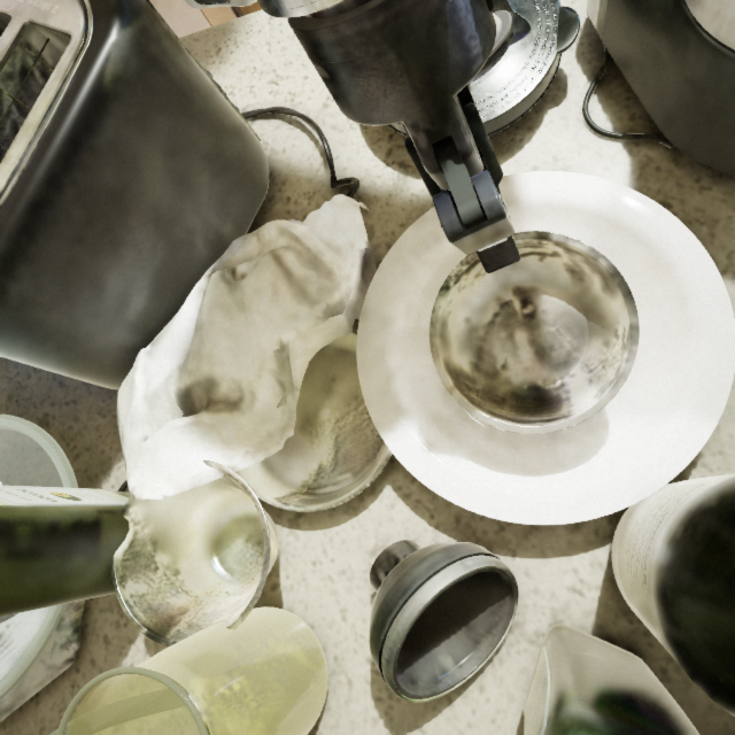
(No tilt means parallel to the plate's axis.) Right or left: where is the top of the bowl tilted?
left
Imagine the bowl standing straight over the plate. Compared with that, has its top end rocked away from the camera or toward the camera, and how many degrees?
Toward the camera, 14 degrees.
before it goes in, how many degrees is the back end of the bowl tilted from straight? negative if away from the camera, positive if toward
+14°
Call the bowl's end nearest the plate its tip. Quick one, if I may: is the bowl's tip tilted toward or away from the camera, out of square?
Away
